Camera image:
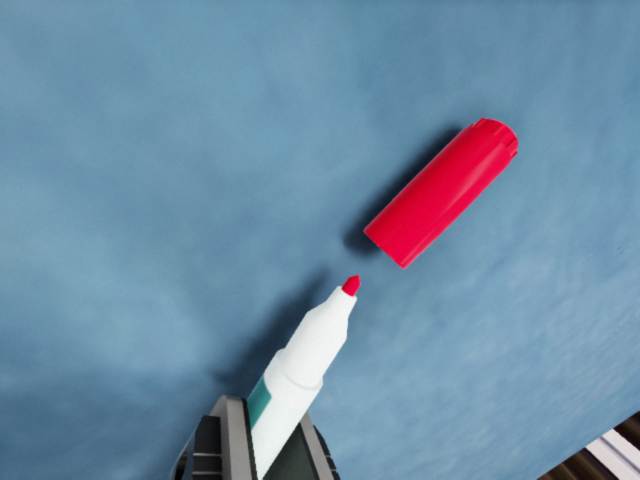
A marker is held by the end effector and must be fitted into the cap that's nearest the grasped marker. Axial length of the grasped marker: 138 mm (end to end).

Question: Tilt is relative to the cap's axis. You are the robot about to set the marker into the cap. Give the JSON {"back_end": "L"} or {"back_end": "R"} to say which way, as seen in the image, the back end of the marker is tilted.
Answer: {"back_end": "R"}
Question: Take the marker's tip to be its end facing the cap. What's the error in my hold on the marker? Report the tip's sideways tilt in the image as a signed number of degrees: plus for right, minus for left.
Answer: -12°
